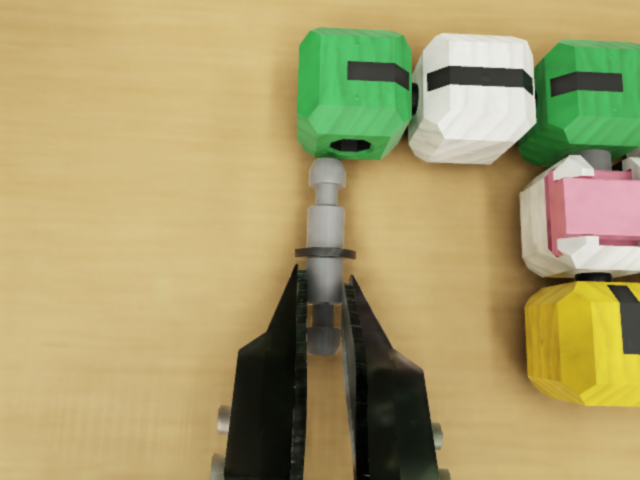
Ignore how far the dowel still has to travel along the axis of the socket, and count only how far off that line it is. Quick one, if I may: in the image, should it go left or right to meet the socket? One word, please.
right
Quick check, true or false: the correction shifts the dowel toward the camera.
True
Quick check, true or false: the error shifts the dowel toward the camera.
False
